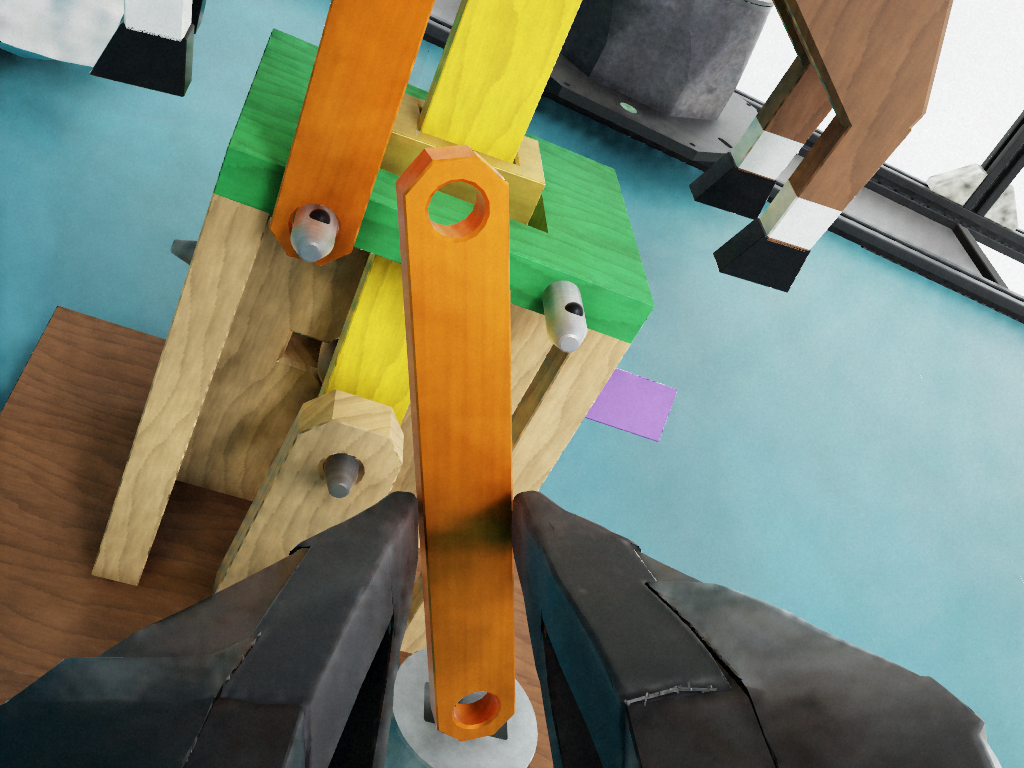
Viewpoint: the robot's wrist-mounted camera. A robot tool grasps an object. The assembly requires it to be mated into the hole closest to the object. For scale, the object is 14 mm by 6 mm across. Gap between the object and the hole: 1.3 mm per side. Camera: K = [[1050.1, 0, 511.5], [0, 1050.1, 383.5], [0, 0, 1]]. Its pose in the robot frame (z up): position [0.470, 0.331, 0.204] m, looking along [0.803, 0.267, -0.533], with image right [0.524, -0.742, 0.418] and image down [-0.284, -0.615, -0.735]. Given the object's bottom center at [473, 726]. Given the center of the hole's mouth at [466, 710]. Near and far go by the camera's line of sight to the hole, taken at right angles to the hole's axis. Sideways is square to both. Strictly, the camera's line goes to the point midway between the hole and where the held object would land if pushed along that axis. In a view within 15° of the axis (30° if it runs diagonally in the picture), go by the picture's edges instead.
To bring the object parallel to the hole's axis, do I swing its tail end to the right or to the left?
Right

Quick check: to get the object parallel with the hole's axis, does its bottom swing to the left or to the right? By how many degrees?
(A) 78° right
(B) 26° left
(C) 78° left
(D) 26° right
B

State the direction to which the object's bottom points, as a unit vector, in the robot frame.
[0.15, -0.42, -0.90]

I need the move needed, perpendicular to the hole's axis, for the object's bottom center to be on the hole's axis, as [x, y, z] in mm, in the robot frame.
[4.7, 3.5, 0.0]

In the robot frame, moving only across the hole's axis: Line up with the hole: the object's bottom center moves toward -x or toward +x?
+x

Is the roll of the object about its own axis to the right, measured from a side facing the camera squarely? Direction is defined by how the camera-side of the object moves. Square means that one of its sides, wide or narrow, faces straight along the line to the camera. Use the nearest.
Yes

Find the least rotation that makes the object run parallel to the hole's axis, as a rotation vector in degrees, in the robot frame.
[25, 9, 0]

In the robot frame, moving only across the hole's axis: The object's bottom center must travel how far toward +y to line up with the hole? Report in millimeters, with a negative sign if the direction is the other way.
3.5

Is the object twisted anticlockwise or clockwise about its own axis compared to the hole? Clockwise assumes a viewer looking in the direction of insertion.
Anticlockwise

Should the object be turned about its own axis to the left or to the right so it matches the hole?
Left

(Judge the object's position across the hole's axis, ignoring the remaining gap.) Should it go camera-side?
No.

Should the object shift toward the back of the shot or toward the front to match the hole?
Toward the back

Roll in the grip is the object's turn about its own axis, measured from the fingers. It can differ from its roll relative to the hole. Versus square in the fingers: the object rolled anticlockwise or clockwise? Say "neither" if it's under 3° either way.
Anticlockwise
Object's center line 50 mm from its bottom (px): [464, 495]
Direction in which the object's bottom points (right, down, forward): [0.01, 0.87, 0.49]
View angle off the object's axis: 43°
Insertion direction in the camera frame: [-0.42, 0.74, 0.53]
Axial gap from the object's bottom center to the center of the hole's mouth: 3.6 mm
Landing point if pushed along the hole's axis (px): [465, 738]
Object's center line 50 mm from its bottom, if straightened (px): [604, 542]
